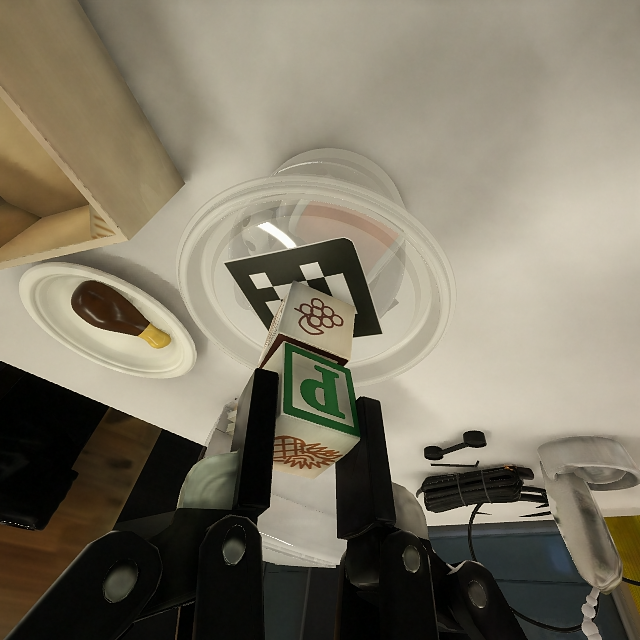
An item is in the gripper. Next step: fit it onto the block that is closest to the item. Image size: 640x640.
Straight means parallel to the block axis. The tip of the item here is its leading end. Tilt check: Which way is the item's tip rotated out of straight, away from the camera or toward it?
The tip is rotated 9.8° away from the camera.
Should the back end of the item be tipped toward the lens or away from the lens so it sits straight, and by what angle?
Away from the lens, 9.8°
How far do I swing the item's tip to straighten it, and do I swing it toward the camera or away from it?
9.8°, toward the camera
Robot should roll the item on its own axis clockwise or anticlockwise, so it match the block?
anticlockwise
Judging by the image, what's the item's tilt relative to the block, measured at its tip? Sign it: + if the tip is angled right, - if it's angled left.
-10.4°
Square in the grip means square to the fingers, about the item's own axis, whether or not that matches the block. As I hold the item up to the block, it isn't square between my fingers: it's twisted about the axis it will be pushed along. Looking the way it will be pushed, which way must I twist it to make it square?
Counterclockwise
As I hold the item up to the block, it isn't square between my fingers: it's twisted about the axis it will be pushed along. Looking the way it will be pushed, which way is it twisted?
Clockwise
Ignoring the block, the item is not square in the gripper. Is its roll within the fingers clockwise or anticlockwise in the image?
Clockwise
